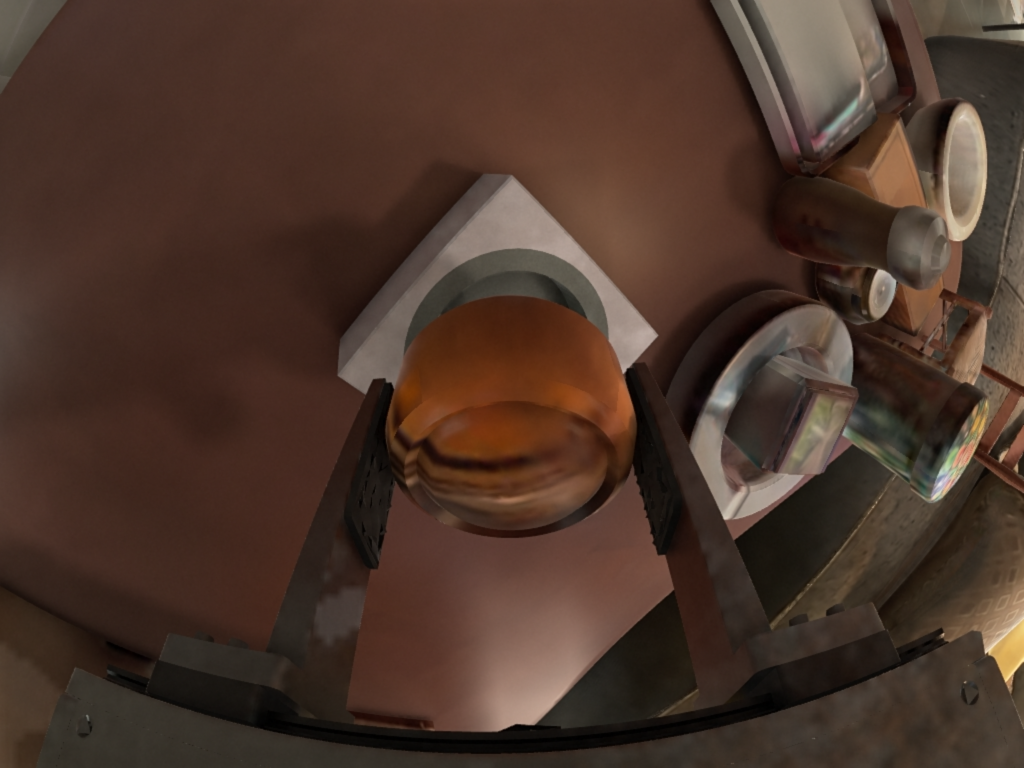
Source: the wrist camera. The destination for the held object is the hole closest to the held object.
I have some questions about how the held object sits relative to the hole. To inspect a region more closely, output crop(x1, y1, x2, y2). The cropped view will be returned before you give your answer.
crop(340, 190, 720, 570)
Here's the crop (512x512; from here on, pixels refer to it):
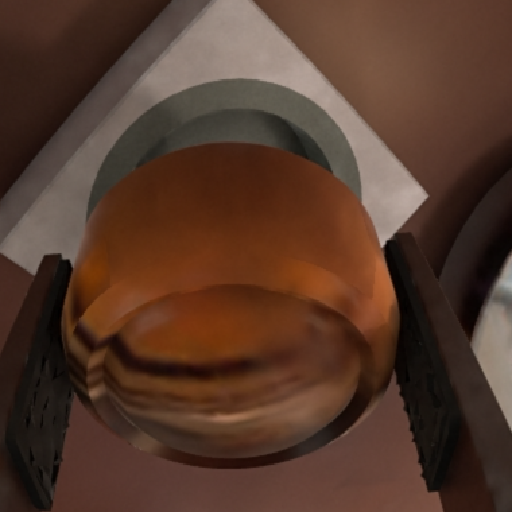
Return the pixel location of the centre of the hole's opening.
[232, 224]
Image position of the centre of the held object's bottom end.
[229, 260]
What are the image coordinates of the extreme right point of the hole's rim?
[337, 211]
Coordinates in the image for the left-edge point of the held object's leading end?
[91, 254]
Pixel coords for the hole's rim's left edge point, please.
[115, 238]
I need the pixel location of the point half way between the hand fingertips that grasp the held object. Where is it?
[229, 287]
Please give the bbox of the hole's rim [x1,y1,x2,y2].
[116, 109, 338, 325]
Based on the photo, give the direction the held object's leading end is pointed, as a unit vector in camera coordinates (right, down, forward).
[-0.02, -0.64, 0.77]
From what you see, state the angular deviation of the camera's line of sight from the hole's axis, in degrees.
28 degrees
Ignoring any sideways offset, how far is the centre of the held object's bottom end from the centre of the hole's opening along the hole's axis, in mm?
38.1 mm
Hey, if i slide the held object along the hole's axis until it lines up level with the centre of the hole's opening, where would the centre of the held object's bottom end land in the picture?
[189, 204]
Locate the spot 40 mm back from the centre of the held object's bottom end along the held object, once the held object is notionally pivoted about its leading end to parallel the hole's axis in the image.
[295, 353]
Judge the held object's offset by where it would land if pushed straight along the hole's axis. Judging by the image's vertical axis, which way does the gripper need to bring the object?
Down
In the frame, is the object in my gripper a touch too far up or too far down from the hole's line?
up
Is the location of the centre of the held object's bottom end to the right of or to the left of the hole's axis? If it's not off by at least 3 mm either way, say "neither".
Left
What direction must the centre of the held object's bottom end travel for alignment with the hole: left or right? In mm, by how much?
Right, 12.7 mm
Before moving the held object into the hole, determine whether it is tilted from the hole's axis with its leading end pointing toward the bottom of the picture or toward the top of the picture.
Up
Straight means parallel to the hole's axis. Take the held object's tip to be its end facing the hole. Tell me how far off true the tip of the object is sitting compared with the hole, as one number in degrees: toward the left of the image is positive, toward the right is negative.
-16°
